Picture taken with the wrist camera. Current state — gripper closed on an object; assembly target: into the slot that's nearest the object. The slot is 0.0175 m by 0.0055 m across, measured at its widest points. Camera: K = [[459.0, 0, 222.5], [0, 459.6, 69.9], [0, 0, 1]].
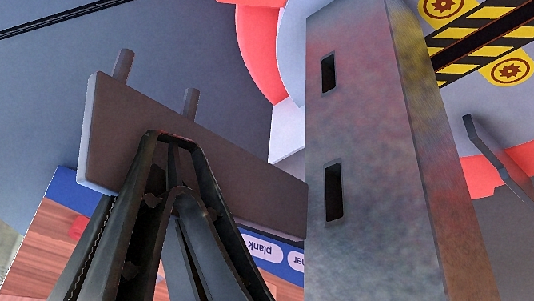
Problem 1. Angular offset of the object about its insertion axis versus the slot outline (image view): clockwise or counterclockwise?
clockwise
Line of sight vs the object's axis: 44°
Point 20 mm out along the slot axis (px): [287, 154]
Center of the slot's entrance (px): [333, 191]
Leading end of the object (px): [303, 212]

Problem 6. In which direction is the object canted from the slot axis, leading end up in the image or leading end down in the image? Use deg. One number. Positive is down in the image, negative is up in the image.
-7

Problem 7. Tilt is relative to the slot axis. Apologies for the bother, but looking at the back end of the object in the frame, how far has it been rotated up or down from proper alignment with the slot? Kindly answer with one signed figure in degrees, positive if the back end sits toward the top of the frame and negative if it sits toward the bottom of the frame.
-7°

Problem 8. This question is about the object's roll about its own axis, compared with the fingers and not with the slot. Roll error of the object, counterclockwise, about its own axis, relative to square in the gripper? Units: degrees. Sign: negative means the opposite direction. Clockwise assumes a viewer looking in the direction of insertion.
-10
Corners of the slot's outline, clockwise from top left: [324, 168], [340, 161], [343, 217], [326, 222]
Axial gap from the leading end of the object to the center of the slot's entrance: 6.0 mm
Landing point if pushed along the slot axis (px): [316, 222]
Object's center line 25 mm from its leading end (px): [234, 180]

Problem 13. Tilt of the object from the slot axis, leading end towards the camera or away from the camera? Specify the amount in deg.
4° away
